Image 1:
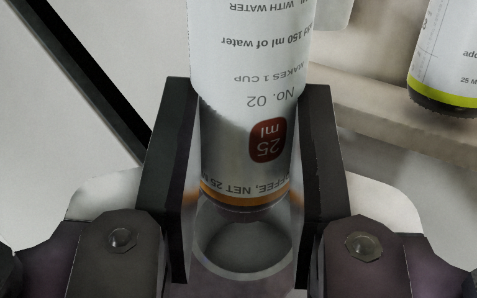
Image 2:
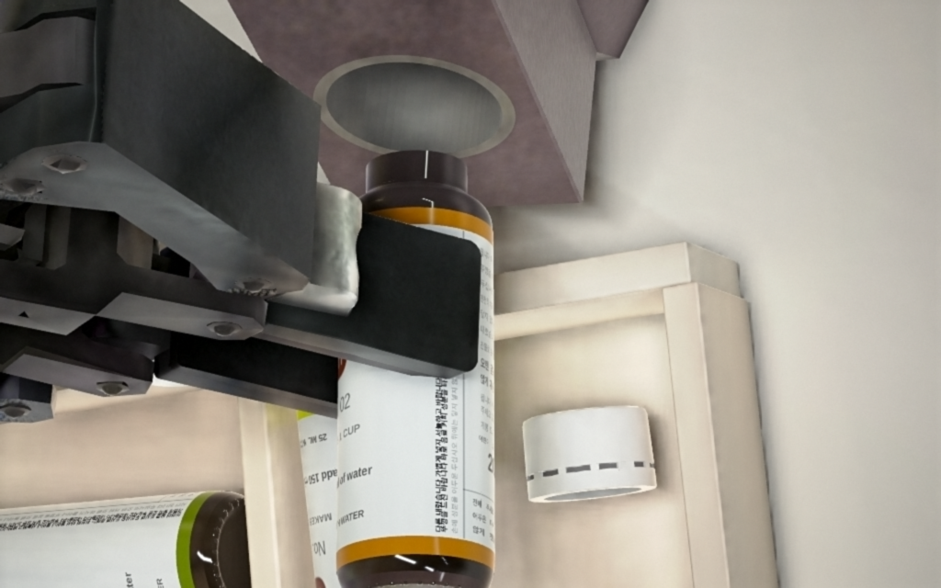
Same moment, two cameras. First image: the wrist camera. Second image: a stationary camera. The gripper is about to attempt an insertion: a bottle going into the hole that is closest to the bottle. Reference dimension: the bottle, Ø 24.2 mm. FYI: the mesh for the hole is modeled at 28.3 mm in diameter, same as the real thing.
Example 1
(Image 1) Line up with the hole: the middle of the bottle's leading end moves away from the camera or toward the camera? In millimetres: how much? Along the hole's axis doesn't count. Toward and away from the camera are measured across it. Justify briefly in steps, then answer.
Image 1: leading end at [243, 199], hole at [245, 225]
Image 2: leading end at [416, 168], hole at [414, 109]
Let g be the gap along the axis, d the offset away from image 1's camera, and s the offset to the right in image 1
s ≈ -0.1 mm
In image 1 it looks 6.6 mm out along the axis: 0.5 g + 0.87 d = 6.6
In image 2 it looks 9.3 mm out along the axis: 0.86 g + 0.21 d + 0.46 s = 9.3
Solving: g = 10.5 mm, d = 1.6 mm
So: 1.6 mm toward

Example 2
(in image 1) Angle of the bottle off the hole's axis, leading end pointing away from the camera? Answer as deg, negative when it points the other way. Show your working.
If it were straight, the bottle would be seen about 33° from end-on
It's seen about 42° from end-on
Its rear end leans 42 - 33 = 9° away from the camera, so its leading end points toward the camera
So: -9

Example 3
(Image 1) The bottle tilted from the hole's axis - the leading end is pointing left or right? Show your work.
Leading end at [243, 199]
50 mm back along its center line: [249, 24]
If it were straight, that would be at [231, 48]
The difference has a component of 21.3 px right
At about 5.34 px/mm, that's 21.3 / 5.34 = 4.0 mm
Its rear end leans asin(4.0 / 50) = 5° that way, so its leading end points left
So: Left
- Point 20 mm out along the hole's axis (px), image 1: [242, 183]
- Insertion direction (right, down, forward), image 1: [0.05, 0.63, 0.78]
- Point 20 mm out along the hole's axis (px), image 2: [400, 218]
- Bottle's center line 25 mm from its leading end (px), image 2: [416, 318]
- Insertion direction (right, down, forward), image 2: [0.10, -0.88, 0.46]
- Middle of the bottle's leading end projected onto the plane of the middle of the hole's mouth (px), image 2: [423, 112]
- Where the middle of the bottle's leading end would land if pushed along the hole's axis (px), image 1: [244, 219]
